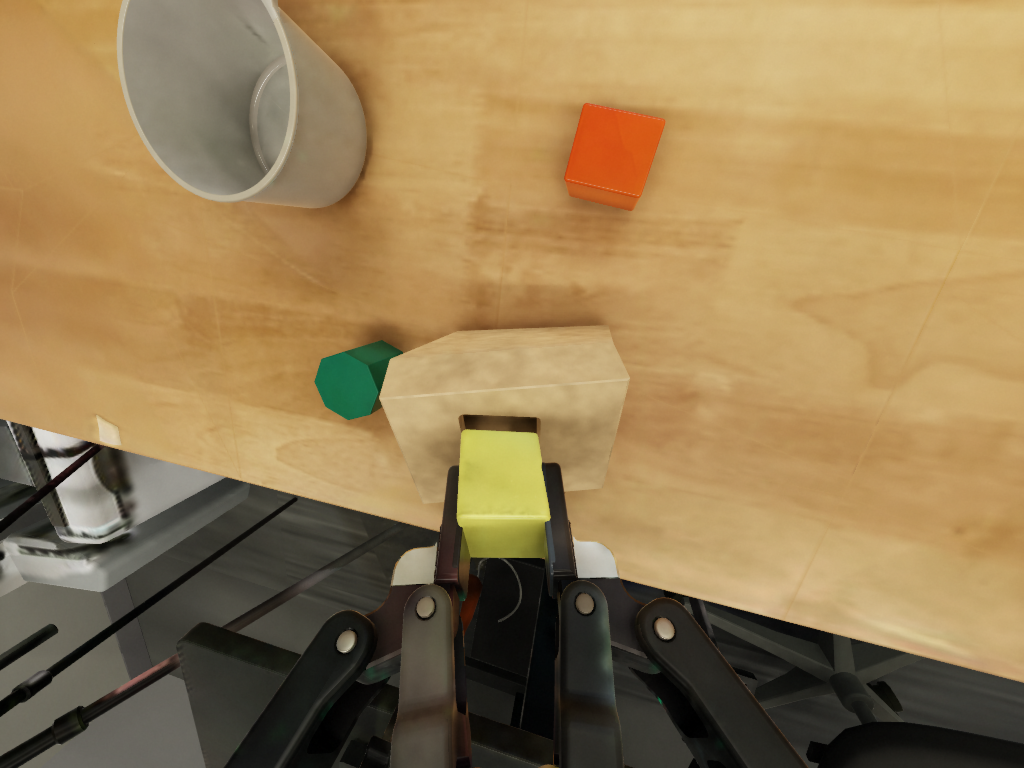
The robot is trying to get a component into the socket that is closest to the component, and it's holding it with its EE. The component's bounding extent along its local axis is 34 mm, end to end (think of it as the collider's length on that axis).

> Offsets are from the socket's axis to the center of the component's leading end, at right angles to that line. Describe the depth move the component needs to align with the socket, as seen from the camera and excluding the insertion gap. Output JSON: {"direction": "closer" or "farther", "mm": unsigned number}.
{"direction": "farther", "mm": 3}
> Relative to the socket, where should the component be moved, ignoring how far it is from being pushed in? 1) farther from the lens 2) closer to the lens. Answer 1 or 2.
1
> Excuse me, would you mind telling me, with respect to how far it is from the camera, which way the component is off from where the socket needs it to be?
Too near the camera
